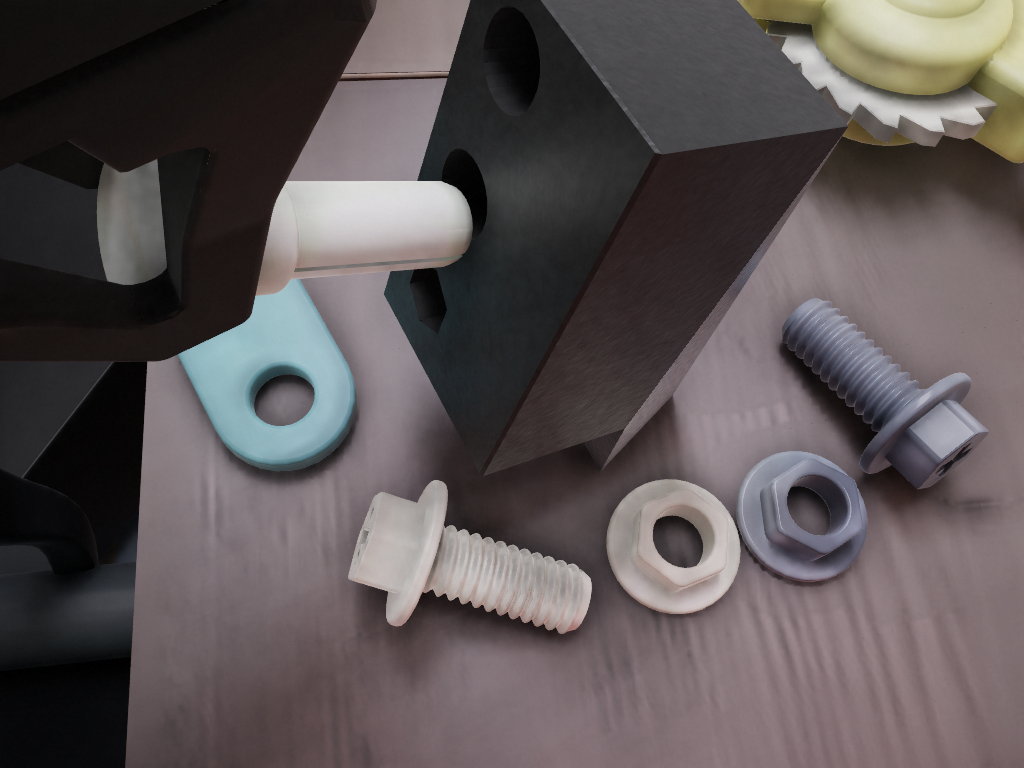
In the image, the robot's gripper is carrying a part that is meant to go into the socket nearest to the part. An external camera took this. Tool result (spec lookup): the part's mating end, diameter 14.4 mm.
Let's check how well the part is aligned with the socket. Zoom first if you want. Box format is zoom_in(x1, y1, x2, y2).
zoom_in(160, 0, 580, 420)
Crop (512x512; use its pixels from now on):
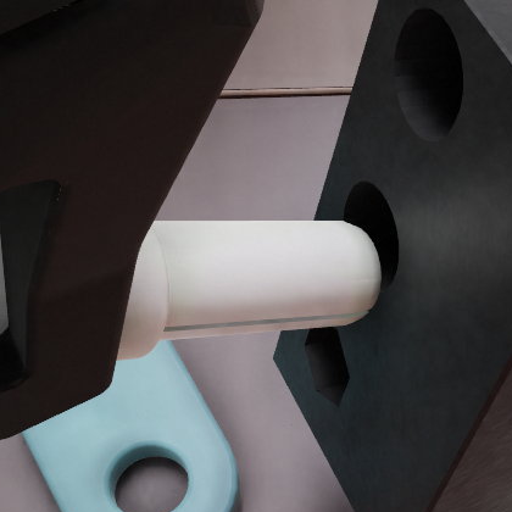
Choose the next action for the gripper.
Tilt the part's tail end 6° toward the bottom of the picture and 12° away from the viewer, pivoting on its leading end. Move the part 4.5 mm toward the top of the picture. Then slide it straight in.
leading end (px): [355, 272]
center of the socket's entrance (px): [370, 237]
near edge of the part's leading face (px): [387, 268]
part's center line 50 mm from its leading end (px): [16, 287]
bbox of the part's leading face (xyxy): [325, 223, 387, 320]
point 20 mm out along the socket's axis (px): [241, 257]
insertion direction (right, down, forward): [0.84, -0.24, 0.49]
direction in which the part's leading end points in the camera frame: [0.72, -0.15, 0.67]
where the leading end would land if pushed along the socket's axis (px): [374, 269]
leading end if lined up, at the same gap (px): [351, 240]
